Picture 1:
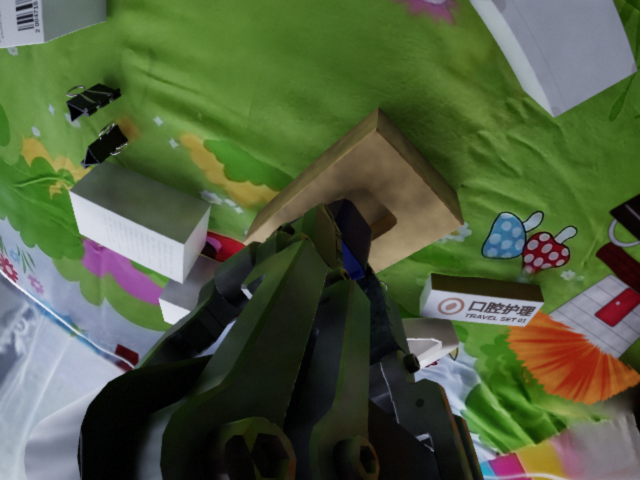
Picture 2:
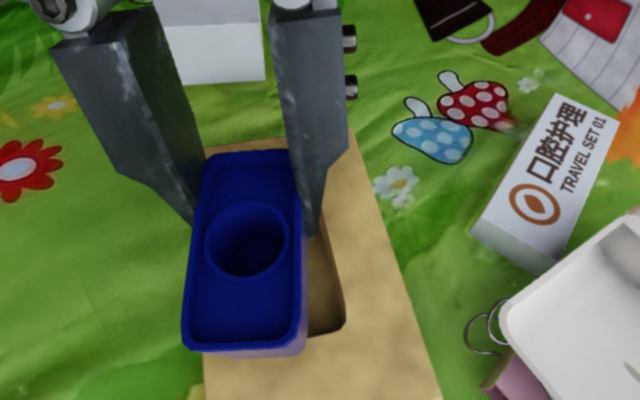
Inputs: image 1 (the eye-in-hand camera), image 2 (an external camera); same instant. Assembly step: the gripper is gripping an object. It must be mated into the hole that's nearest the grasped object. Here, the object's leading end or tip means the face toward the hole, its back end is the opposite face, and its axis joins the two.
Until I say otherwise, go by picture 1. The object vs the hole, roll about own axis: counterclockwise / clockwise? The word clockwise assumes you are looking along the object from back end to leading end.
clockwise
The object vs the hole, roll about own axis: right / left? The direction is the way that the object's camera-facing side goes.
right
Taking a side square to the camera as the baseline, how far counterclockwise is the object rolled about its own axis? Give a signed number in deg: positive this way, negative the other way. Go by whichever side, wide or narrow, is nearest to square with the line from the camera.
-33
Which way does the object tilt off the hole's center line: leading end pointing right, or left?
right
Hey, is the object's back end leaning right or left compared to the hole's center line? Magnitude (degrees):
7 degrees left
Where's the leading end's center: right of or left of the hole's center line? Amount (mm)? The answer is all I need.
8.4 mm left
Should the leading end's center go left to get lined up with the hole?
no
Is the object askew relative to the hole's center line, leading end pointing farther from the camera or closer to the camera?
farther
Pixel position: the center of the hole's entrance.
(340, 231)
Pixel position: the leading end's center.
(320, 232)
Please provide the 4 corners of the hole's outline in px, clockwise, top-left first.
(284, 238), (359, 182), (402, 222), (325, 269)
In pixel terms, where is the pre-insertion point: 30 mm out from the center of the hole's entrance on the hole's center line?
(329, 282)
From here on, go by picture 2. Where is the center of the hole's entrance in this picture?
(287, 254)
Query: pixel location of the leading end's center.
(266, 270)
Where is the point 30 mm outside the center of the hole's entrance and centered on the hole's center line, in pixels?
(282, 202)
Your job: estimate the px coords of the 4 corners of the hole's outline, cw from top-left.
(233, 192), (314, 179), (351, 328), (252, 350)
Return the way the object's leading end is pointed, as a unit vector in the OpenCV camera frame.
[0.08, 0.47, 0.88]
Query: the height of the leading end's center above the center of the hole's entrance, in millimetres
3.4
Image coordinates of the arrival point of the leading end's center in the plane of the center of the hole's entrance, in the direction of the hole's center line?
(267, 274)
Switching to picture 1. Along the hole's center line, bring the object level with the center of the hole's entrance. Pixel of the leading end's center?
(321, 228)
